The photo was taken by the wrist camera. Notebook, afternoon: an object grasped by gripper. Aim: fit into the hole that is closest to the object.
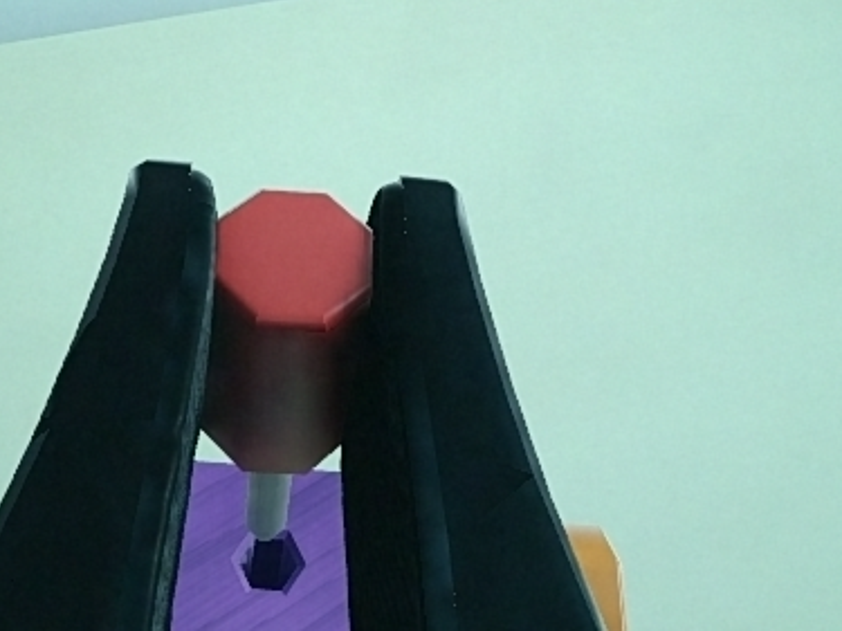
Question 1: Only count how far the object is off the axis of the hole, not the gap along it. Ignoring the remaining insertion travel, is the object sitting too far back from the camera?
No.
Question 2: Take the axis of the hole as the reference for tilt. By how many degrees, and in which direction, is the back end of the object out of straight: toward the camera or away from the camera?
4°, away from the camera
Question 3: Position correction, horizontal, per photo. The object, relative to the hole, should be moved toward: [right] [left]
Right
